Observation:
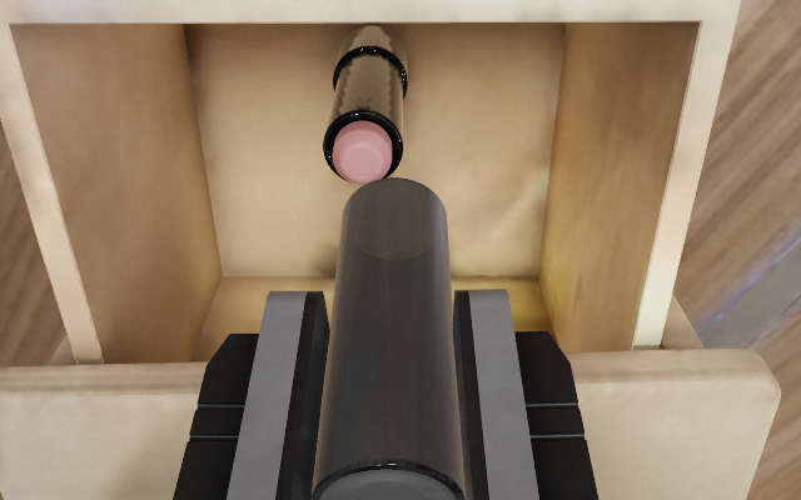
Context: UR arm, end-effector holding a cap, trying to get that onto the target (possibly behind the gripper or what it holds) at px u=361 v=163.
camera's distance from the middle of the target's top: 13.6 cm
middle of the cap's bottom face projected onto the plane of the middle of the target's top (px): (394, 186)
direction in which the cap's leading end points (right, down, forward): [0.01, -0.63, 0.78]
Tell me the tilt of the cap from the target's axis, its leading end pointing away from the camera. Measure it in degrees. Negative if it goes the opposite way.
-7.2
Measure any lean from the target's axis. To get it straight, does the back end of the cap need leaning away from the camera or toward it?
Toward the camera
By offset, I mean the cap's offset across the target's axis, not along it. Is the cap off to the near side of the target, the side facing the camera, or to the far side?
far
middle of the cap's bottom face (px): (394, 221)
